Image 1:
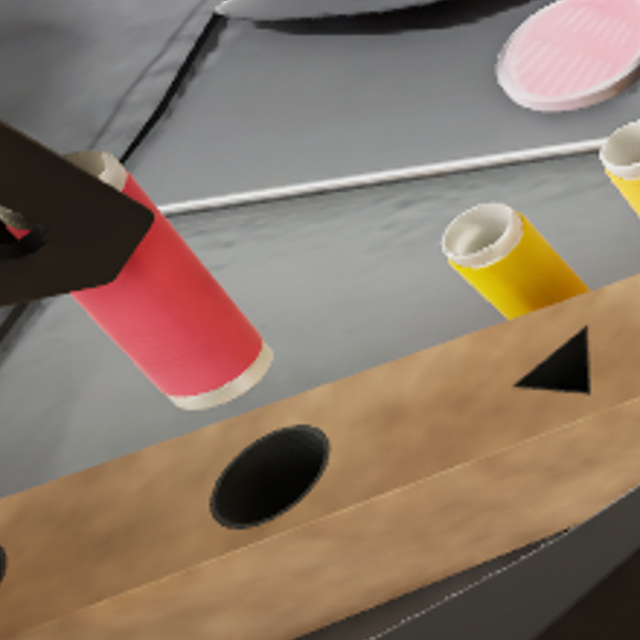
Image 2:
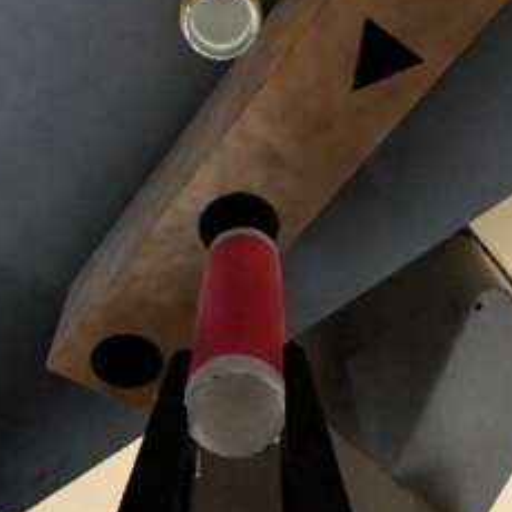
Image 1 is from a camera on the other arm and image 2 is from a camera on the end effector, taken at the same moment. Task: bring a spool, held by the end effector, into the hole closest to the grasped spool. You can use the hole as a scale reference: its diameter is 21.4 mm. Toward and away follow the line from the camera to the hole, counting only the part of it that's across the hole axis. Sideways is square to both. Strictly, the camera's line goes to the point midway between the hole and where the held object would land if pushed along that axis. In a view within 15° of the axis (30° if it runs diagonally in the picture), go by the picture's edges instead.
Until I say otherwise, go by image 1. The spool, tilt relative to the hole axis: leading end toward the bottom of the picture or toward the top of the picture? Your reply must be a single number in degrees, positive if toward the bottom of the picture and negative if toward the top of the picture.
10
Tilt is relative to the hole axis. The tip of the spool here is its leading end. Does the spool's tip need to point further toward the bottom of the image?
No
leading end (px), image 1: (224, 376)
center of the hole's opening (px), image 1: (271, 475)
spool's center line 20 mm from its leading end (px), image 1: (170, 314)
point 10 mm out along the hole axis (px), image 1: (240, 457)
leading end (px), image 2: (243, 259)
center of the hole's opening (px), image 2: (238, 227)
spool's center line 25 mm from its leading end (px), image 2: (240, 311)
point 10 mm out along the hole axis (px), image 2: (240, 247)
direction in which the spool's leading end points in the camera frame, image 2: [0.01, -0.32, 0.95]
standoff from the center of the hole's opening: 30.4 mm
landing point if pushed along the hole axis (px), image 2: (239, 195)
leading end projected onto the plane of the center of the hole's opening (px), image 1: (316, 436)
